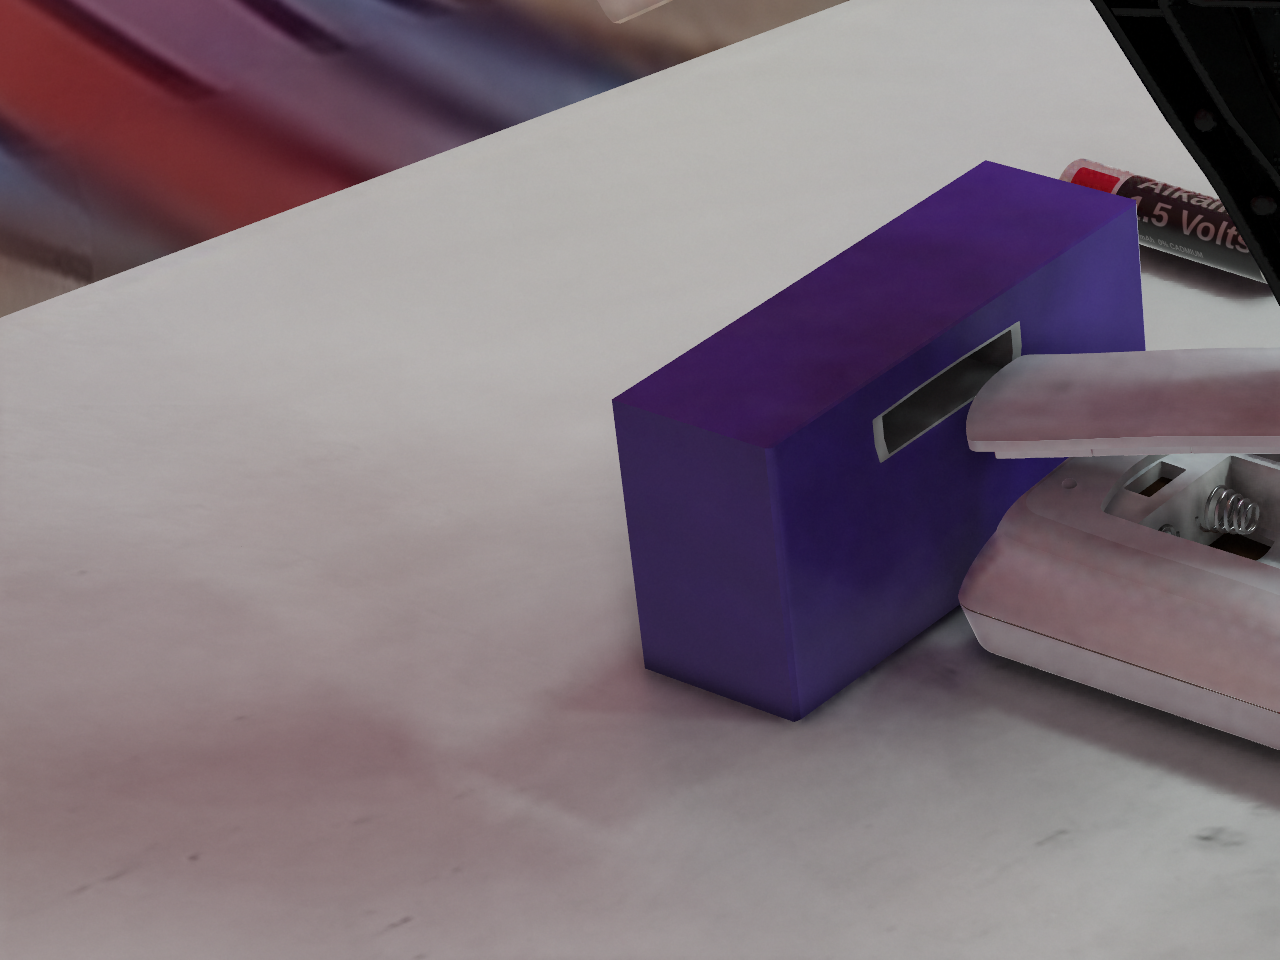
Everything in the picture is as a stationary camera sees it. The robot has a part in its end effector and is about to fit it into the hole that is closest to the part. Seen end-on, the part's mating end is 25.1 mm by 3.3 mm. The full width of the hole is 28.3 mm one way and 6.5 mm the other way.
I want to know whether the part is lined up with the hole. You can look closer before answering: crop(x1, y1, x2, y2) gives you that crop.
crop(680, 80, 1280, 680)
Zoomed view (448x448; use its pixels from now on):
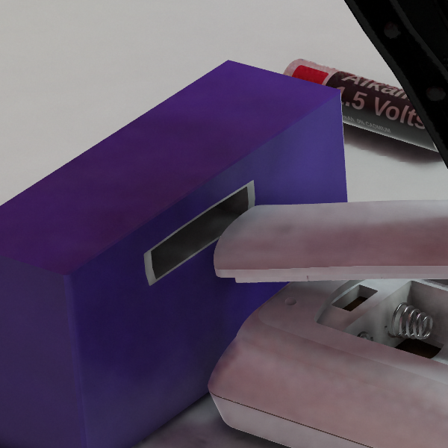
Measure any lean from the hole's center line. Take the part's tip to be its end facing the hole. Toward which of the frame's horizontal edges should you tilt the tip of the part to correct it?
Toward the top edge
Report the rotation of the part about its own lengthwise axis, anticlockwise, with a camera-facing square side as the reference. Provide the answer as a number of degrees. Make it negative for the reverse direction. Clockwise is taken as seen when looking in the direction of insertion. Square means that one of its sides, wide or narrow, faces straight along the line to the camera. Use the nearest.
+27
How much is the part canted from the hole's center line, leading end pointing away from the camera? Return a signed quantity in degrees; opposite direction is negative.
-14
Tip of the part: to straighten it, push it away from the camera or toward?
Away
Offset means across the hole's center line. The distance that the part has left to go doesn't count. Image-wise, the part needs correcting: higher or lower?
Higher
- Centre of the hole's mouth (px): (200, 232)
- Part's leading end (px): (221, 242)
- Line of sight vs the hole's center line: 55°
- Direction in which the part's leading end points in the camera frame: [-0.92, 0.01, 0.40]
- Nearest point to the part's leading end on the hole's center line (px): (223, 238)
